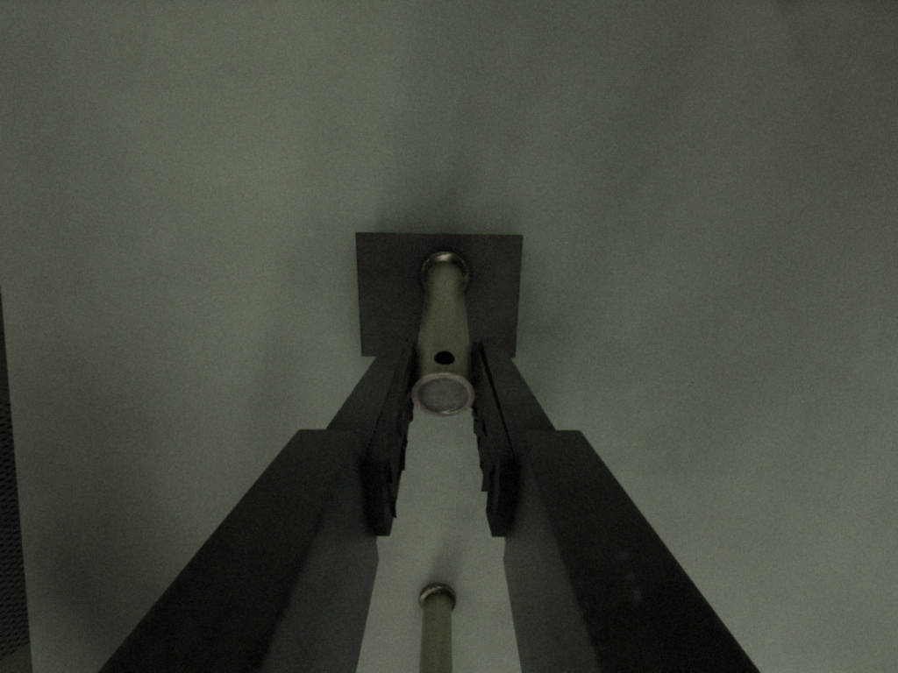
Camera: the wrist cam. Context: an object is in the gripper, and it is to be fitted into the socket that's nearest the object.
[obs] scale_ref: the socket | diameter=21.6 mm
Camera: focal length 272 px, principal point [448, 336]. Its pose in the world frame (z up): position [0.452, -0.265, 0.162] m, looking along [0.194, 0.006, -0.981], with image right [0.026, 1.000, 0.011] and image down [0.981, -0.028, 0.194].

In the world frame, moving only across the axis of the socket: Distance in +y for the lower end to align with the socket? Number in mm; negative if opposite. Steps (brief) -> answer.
Move right ≈ 0.2 mm, along [0.03, 1.00, 0.00]
Move down in the image ≈ 0.0 mm, along [1.00, -0.03, 0.00]
y: 0.2 × 1.0 + 0.0 × -0.03 = 0.2 mm
So: 0.2
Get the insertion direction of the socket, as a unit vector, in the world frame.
[0.00, 0.00, -1.00]
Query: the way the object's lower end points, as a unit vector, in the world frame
[-0.42, 0.01, -0.91]
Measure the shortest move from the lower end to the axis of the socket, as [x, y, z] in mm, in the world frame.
[0.0, 0.2, 0.0]
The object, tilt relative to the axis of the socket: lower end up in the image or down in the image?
Up
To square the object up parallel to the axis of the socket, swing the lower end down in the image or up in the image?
Down
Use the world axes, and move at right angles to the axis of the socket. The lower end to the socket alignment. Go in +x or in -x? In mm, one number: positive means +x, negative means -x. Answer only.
0.0
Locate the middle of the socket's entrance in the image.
[445, 275]
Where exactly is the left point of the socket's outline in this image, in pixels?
[421, 275]
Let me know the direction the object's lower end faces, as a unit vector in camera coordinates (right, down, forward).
[-0.01, -0.59, 0.81]
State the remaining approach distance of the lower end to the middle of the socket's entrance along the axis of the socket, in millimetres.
Can't tell exactly from nearly end-on: about 11 to 24 mm. A look from the side would settle it.
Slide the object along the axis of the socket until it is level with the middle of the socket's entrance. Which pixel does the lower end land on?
[444, 275]
